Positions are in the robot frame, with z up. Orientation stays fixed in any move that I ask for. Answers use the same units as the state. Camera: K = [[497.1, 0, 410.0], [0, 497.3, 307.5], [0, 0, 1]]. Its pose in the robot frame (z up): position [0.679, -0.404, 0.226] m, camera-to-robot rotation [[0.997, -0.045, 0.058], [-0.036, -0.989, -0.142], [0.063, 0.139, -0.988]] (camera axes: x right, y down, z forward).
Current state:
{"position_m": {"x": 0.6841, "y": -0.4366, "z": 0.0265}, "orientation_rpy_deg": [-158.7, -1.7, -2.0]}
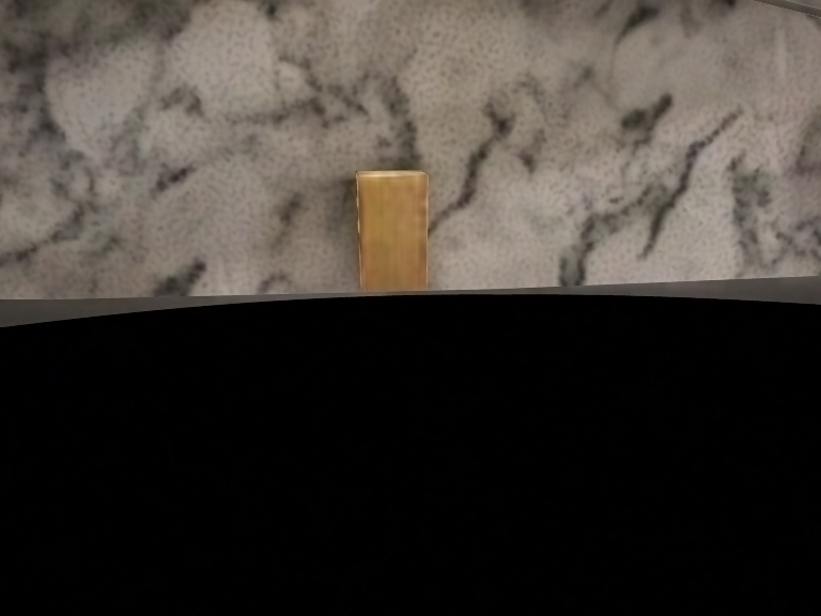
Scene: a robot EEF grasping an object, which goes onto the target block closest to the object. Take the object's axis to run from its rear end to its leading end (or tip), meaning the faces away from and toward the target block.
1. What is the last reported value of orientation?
[-158.7, -1.7, -2.0]

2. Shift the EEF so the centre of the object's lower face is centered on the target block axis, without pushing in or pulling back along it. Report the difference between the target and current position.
{"x": -0.0006, "y": 0.0019, "z": 0.0000}

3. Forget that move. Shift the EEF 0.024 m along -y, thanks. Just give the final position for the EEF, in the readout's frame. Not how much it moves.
{"x": 0.6841, "y": -0.4606, "z": 0.0265}
